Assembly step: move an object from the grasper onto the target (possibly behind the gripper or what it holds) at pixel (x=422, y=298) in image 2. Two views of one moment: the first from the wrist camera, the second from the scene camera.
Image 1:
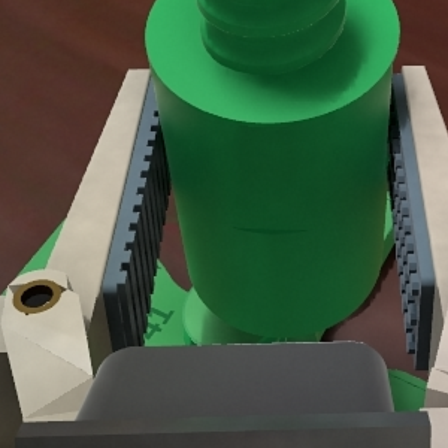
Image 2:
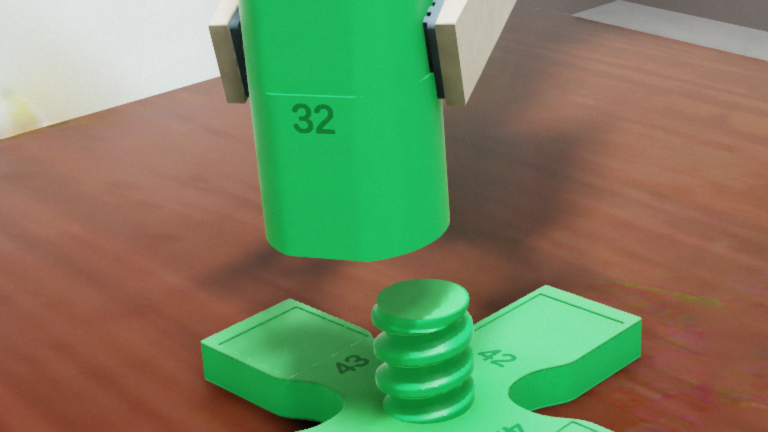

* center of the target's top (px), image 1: (229, 308)
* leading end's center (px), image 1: (285, 248)
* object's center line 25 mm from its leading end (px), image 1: (281, 178)
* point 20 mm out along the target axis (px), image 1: (220, 260)
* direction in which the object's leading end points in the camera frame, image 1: [-0.02, 0.68, 0.73]
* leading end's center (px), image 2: (357, 224)
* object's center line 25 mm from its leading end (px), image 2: (348, 120)
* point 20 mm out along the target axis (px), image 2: (419, 219)
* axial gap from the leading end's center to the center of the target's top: 19.2 mm
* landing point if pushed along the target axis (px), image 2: (362, 300)
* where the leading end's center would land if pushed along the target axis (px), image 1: (289, 294)

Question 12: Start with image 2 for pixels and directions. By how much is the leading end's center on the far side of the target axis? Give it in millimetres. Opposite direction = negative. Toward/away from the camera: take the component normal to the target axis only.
1.1

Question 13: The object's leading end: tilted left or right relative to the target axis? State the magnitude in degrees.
right, 1°

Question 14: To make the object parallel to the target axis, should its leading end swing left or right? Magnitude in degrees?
left, 1°

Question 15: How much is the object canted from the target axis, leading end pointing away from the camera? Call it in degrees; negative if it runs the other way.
-1

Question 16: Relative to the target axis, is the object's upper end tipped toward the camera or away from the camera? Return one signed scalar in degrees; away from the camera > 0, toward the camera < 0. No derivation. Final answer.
1
